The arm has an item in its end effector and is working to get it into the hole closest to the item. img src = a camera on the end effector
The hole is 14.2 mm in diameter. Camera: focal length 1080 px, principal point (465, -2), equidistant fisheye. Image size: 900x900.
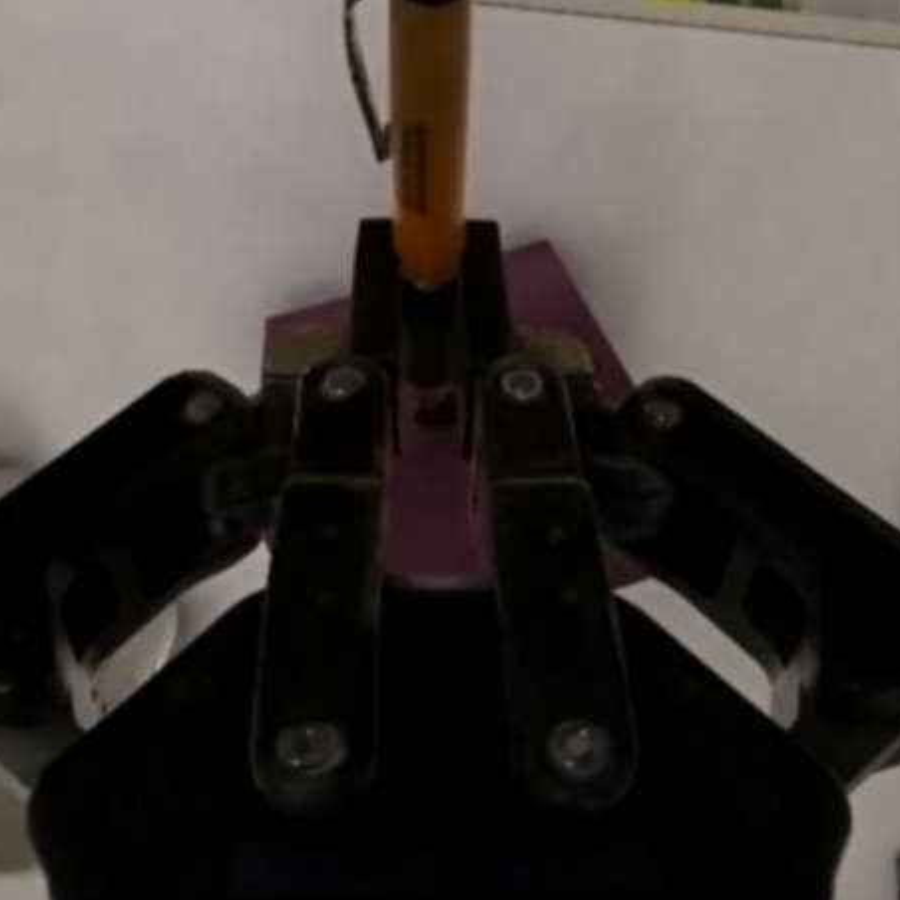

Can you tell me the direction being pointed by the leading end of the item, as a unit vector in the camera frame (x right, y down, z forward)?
[-0.03, 0.75, 0.66]
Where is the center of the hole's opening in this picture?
(446, 409)
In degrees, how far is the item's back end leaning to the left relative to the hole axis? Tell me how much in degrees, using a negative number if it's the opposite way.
-8
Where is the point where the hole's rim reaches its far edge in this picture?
(440, 394)
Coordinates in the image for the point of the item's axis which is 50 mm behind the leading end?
(428, 269)
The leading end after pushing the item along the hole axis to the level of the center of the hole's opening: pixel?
(433, 418)
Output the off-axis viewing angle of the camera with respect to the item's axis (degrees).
27°
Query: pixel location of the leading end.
(428, 402)
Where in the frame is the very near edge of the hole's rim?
(451, 426)
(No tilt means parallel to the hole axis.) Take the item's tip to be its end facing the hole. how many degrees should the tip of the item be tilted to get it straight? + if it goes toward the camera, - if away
+34°
